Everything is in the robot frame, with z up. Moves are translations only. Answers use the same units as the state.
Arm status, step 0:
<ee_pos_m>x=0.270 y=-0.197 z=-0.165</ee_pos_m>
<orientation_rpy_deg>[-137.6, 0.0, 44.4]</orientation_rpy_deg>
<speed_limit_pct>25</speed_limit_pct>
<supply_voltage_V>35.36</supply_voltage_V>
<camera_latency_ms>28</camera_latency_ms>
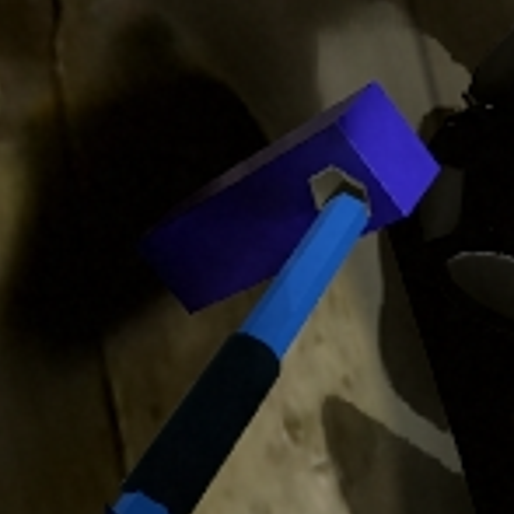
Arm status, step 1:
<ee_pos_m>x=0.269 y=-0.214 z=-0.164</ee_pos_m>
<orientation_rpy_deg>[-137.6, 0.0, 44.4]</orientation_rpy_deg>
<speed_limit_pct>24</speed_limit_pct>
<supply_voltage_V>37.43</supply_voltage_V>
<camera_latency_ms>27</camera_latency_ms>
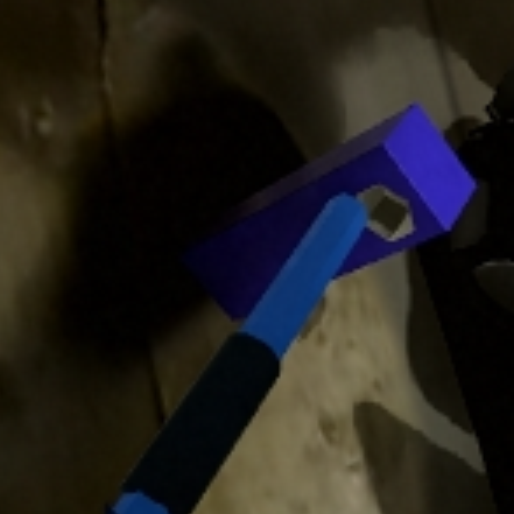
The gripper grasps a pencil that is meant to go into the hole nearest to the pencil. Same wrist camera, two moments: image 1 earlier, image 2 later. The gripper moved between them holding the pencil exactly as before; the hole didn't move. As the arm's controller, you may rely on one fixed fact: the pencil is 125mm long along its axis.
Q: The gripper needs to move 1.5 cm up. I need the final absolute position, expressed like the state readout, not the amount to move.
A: x=0.269 y=-0.214 z=-0.149
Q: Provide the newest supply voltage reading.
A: 37.43 V
